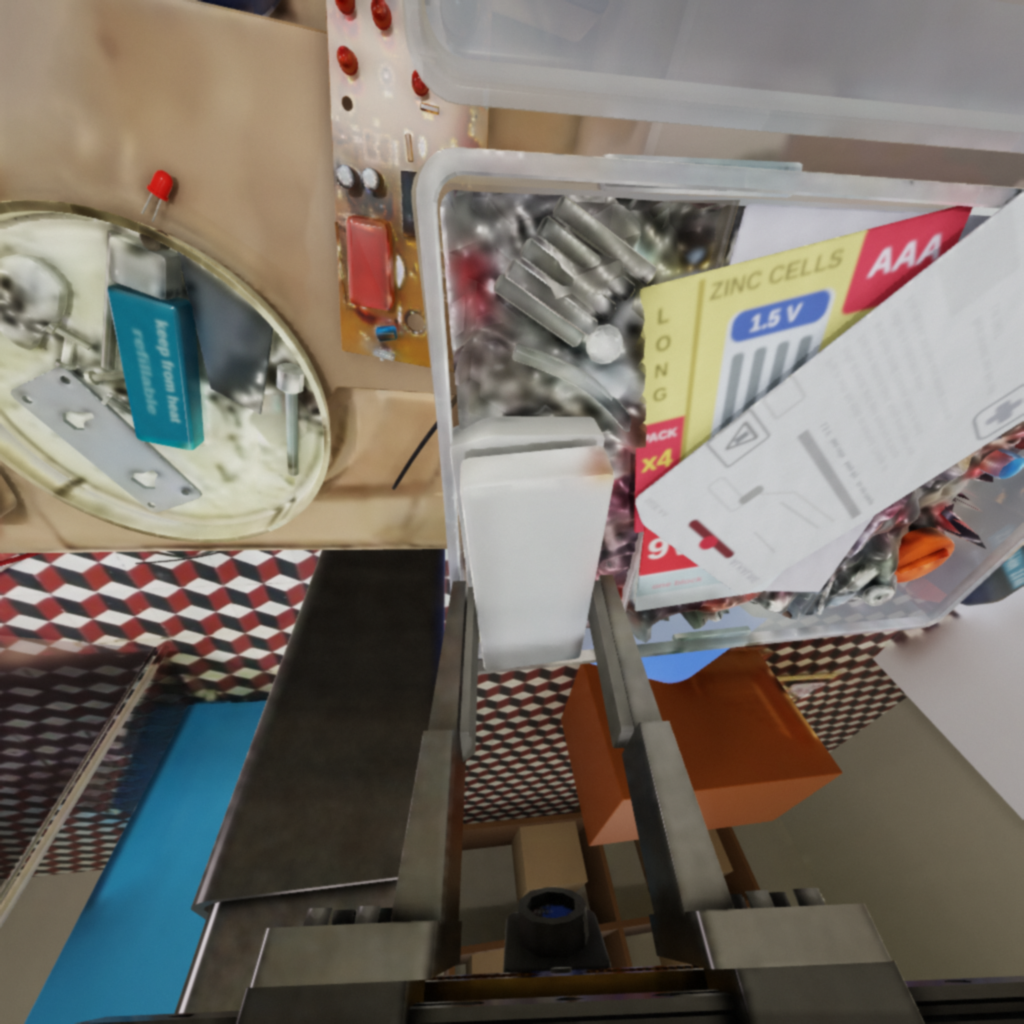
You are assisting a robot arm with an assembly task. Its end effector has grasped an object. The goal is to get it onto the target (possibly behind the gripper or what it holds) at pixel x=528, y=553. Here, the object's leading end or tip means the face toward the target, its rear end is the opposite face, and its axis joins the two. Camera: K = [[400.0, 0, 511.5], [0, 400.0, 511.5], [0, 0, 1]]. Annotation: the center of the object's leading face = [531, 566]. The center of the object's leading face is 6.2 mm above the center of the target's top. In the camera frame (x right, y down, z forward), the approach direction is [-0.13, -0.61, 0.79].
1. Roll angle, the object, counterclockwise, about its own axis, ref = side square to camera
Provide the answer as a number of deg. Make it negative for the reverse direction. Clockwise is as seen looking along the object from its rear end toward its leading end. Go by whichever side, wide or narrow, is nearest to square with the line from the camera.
-9
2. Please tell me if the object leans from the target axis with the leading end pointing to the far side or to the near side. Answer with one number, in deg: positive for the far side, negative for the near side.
-4
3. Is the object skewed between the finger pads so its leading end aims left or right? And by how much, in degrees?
6° left
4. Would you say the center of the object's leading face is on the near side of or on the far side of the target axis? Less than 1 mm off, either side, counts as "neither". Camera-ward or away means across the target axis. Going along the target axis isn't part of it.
neither
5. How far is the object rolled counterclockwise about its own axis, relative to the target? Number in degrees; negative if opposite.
+1
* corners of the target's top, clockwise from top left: [447, 440], [608, 428], [580, 626], [473, 639]
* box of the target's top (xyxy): [447, 428, 608, 639]
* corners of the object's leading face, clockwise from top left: [459, 457], [606, 444], [575, 633], [483, 645]
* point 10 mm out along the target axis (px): [533, 575]
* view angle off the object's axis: 51°
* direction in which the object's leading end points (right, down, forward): [-0.13, -0.66, 0.74]
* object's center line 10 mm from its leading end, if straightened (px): [537, 591]
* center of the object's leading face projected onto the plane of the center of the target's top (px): [528, 552]
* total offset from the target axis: 0.0 mm
